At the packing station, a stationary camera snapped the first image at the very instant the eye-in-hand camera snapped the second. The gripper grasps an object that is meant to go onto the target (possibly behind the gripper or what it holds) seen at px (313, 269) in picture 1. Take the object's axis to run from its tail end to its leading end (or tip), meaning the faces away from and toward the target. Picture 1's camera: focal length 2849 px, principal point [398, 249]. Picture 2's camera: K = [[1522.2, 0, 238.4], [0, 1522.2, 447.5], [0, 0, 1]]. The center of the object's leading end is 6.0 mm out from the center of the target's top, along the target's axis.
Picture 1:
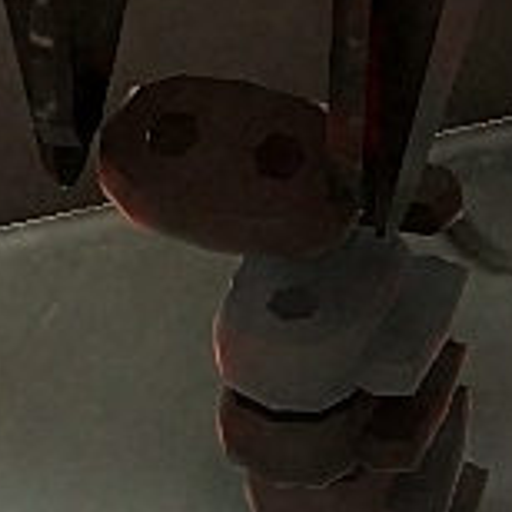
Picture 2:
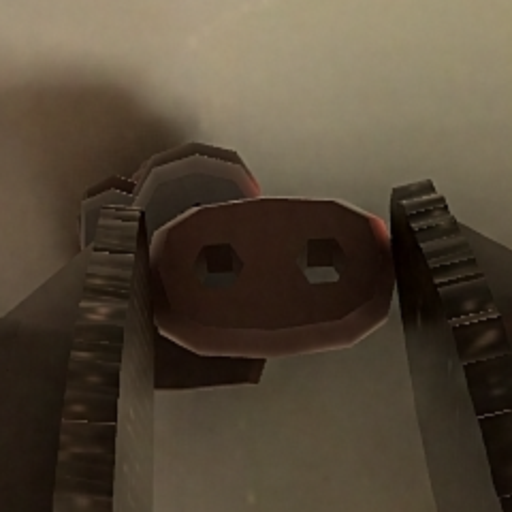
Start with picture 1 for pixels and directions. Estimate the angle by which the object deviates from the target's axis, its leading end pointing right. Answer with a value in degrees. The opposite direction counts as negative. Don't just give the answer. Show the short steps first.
Leading end at [241, 188]
10 mm back along its center line: [219, 128]
If it were straight, that would be at [235, 89]
The difference has a component of 17.6 px left
At about 12.7 px/mm, that's 17.6 / 12.7 = 1.4 mm
Its tail end leans asin(1.4 / 10) = 8° that way, so its leading end points right
Final answer: 8
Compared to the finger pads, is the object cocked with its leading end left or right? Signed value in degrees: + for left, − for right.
1
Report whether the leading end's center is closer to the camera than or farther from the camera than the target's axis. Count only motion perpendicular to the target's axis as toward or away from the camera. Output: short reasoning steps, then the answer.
Leading end at [241, 188], target at [313, 269]
Gap along the axis ≈ 6.0 mm
Pushed straight on, it lands at [245, 244]
Its miss has a component of 28.4 px farther from the camera
Scale that way ≈ 7.81 px/mm
Offset = 28.4 / 7.81 = 3.6 mm
Final answer: Farther
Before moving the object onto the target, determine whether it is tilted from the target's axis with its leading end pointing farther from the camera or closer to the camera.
Farther
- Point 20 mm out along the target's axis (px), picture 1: [305, 72]
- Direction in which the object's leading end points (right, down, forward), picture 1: [0.13, 0.45, 0.88]
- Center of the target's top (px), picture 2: [200, 275]
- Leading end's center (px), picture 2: [271, 290]
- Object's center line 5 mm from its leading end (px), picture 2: [270, 271]
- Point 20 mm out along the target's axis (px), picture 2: [194, 293]
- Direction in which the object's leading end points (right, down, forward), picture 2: [0.04, 0.23, 0.97]
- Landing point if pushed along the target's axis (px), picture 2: [269, 285]
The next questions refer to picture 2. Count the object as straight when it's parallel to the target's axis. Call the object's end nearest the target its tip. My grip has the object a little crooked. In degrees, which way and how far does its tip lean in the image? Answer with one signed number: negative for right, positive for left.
-2°
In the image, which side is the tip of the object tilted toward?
Right
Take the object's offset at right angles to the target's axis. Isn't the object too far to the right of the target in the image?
Yes
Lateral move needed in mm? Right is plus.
-6.5 mm
